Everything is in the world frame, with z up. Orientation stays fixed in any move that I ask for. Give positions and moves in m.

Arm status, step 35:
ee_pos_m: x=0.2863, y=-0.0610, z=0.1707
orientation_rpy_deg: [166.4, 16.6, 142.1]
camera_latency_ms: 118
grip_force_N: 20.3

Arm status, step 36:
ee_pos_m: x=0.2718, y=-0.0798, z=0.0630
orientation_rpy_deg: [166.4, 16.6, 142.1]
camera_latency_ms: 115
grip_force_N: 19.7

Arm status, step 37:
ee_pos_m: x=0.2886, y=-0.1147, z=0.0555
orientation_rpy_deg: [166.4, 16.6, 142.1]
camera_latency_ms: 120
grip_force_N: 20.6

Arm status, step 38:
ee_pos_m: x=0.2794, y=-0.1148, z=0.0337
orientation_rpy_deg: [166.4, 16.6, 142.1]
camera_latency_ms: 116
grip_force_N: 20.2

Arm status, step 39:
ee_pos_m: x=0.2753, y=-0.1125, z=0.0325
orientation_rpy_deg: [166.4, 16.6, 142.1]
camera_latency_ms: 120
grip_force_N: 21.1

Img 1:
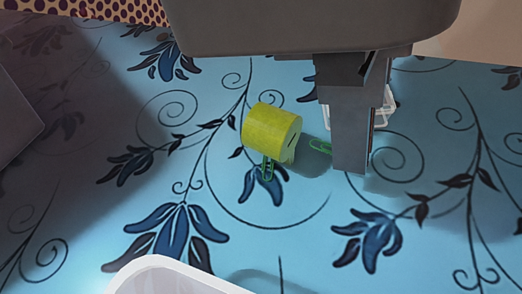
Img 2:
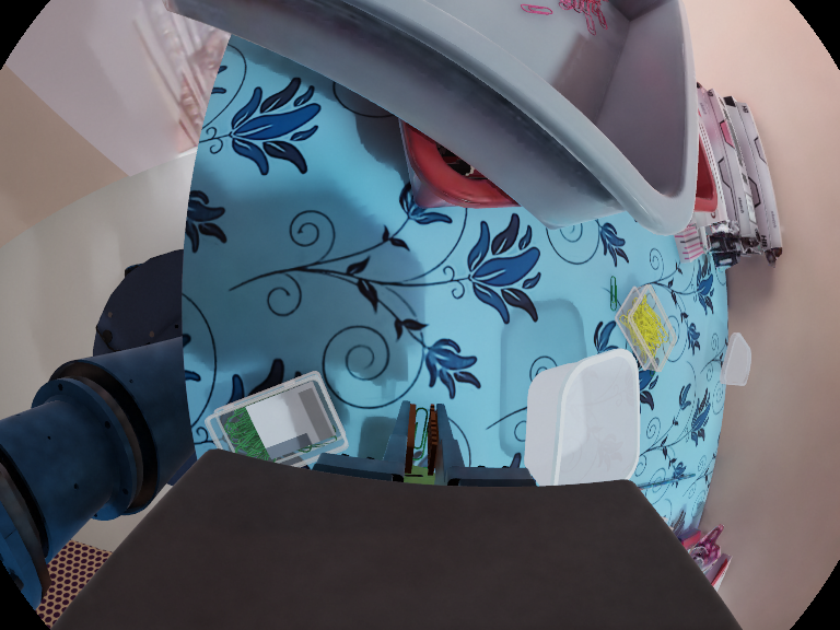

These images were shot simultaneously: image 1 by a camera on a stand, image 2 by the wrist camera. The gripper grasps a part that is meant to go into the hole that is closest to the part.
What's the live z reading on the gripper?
0.0325 m

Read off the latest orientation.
[166.4, 16.6, 142.1]
